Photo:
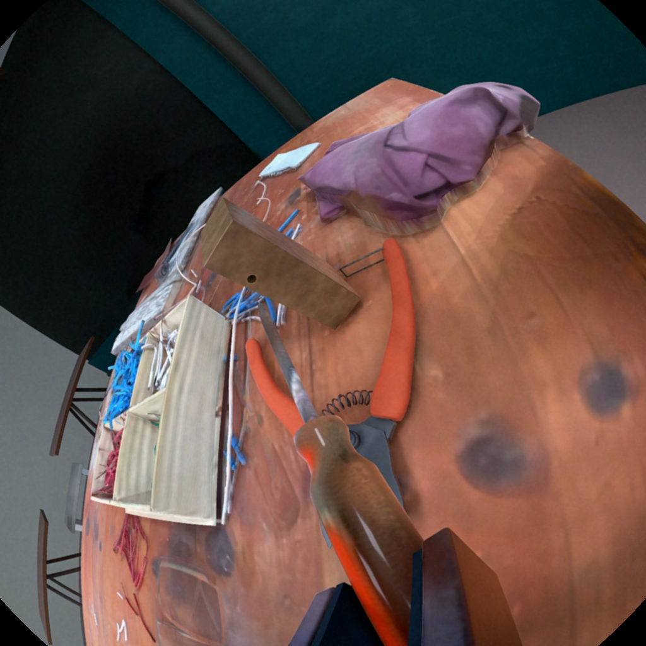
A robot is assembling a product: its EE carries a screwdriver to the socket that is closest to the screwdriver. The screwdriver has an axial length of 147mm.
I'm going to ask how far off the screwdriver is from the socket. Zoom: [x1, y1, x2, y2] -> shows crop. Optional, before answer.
[190, 230, 310, 350]
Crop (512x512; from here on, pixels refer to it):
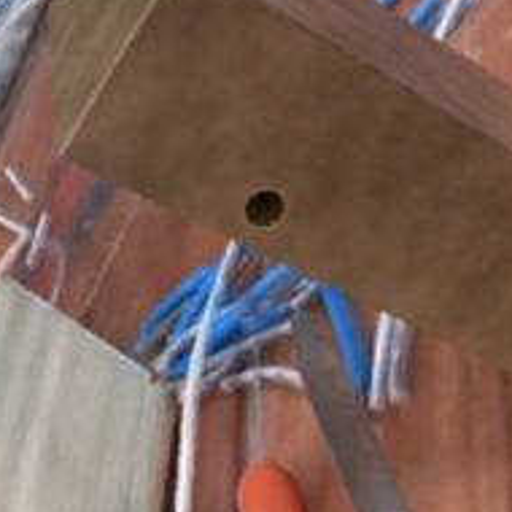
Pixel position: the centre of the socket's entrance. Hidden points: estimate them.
[264, 208]
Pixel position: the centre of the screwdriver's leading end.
[300, 319]
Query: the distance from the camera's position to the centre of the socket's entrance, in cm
16.0 cm
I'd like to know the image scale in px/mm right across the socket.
7.9
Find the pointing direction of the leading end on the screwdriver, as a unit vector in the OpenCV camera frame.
[-0.39, -0.55, 0.74]
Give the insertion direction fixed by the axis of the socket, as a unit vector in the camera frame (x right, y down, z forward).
[-0.38, -0.56, 0.73]
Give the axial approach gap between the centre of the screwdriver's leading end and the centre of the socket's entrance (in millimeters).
34
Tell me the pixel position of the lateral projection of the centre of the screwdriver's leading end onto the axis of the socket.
[324, 353]
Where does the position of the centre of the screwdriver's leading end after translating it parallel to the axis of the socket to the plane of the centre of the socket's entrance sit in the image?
[244, 178]
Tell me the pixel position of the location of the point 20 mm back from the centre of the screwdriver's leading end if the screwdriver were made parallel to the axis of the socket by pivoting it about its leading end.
[348, 435]
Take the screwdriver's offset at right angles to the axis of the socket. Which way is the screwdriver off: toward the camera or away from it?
Toward the camera, 5 mm.
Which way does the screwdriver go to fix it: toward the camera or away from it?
Away from the camera, 5 mm.
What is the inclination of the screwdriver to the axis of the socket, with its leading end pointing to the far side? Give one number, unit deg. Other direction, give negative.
1
